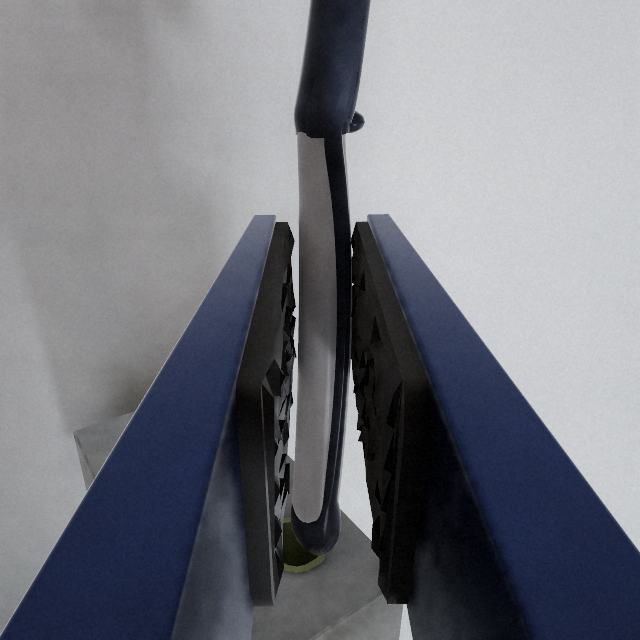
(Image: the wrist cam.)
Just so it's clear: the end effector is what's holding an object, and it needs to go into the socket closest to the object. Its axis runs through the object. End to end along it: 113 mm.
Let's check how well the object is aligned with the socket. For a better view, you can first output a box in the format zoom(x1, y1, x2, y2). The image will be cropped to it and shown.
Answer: zoom(150, 300, 490, 640)
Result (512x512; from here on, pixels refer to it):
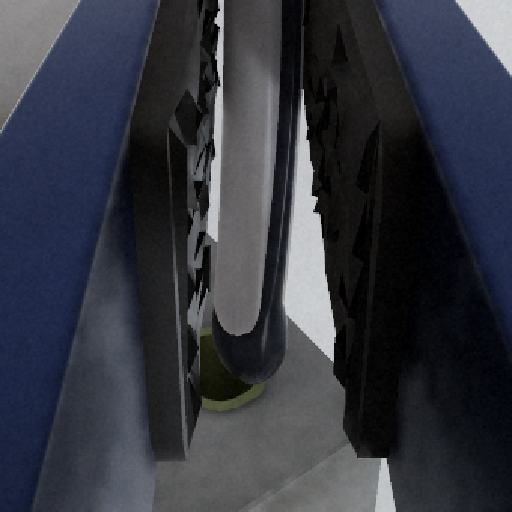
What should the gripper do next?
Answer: Shift the object 4 mm to the left and 8 mm further from the camera. Then guide it straight in.
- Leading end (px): [249, 361]
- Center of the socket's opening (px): [218, 365]
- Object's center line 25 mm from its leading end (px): [252, 217]
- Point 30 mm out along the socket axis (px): [217, 206]
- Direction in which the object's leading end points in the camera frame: [-0.02, 0.90, 0.44]
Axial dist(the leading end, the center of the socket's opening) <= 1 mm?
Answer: No
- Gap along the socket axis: 10 mm
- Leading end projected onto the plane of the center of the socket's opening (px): [248, 410]
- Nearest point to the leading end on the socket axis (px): [218, 317]
